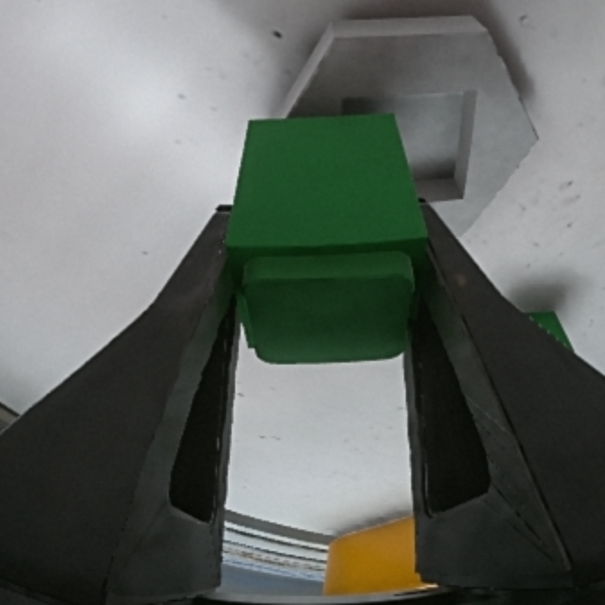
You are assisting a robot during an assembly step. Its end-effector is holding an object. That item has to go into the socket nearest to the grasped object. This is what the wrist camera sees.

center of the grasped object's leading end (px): (323, 173)
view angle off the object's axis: 38.7 deg
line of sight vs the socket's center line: 34.1 deg
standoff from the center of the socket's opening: 9.1 mm
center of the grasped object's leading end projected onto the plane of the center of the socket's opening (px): (322, 152)
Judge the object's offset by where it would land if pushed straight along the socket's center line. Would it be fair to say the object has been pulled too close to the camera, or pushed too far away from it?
pulled
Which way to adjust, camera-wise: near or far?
Far.
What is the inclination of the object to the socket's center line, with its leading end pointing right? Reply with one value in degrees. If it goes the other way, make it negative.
1.1
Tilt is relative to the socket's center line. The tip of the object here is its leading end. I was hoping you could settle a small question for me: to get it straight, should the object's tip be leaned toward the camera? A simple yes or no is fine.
No
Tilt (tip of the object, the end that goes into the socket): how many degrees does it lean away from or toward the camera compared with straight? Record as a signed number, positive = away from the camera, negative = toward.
-4.0°
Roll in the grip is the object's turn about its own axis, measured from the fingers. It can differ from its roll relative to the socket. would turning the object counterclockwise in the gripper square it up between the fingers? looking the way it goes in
no
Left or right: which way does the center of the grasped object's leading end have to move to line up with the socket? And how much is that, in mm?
20.6 mm right
